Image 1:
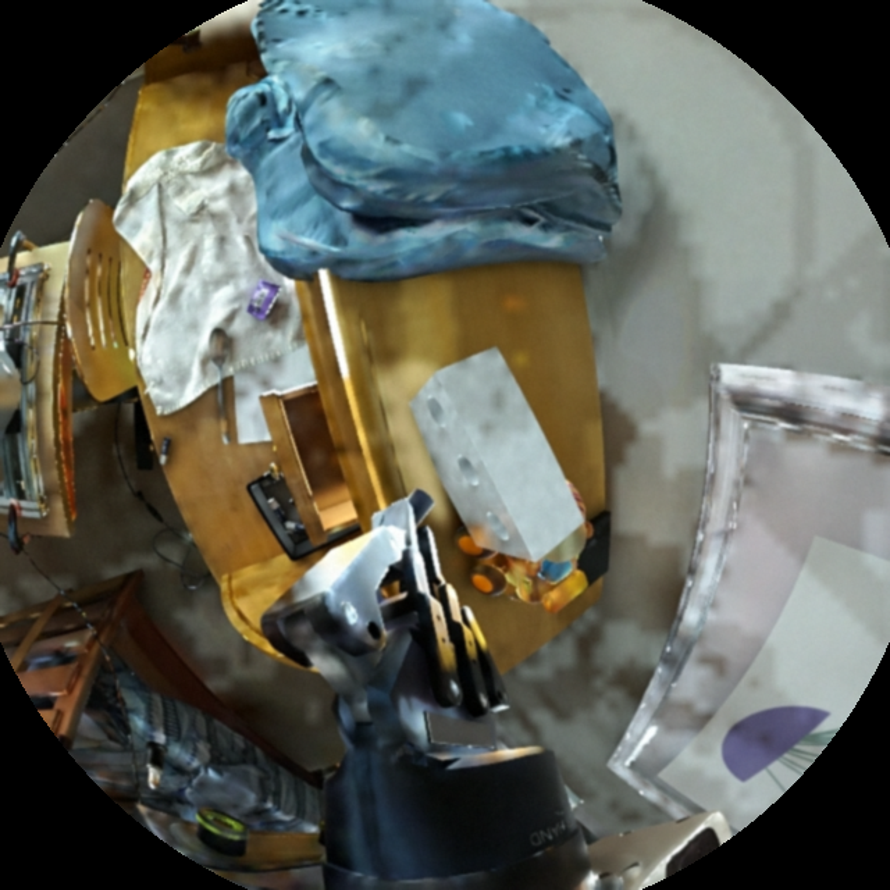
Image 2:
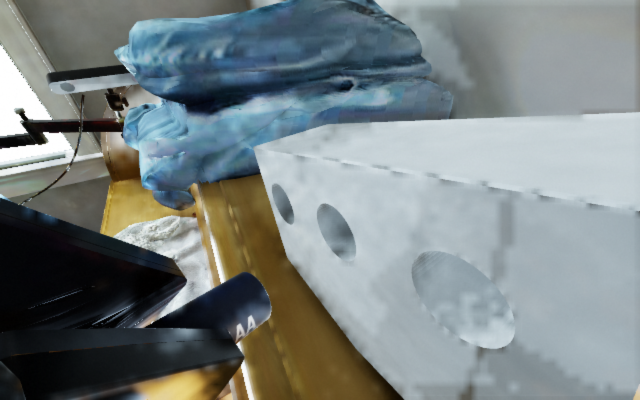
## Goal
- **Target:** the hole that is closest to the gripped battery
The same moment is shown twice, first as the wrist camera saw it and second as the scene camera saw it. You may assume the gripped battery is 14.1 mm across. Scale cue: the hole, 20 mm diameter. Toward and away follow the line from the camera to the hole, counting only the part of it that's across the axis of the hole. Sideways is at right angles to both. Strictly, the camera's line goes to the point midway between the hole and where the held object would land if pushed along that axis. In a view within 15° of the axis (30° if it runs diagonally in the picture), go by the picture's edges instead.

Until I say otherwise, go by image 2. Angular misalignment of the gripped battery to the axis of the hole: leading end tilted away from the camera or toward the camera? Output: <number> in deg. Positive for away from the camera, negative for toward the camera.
21
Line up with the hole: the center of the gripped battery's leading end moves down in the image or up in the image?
Up
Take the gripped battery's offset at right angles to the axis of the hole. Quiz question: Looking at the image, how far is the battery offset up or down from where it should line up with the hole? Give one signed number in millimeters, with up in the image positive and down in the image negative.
-4.3 mm
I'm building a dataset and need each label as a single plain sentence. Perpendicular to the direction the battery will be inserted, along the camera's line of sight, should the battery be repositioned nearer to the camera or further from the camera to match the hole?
It should be repositioned nearer to the camera.
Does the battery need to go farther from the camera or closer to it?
Closer to the camera, by 1.8 mm.
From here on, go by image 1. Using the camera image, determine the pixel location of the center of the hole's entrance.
[467, 470]
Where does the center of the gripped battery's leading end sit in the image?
[425, 496]
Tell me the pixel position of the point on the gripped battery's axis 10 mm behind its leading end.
[414, 509]
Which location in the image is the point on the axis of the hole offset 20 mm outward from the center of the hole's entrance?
[439, 486]
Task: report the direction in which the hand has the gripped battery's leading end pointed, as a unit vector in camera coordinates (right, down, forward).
[0.57, -0.68, 0.47]
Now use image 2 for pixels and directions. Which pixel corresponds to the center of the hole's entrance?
[334, 232]
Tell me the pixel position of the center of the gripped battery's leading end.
[255, 294]
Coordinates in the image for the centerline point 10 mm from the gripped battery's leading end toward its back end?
[221, 317]
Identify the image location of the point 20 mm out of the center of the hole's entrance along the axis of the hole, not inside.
[278, 263]
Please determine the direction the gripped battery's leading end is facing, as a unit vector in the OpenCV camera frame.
[0.62, -0.27, 0.73]
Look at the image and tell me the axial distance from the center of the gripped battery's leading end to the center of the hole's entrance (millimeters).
29.0 mm
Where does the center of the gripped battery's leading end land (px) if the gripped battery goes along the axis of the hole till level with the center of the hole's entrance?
[339, 246]
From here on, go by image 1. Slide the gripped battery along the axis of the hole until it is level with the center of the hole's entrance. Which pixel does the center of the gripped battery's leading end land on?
[465, 472]
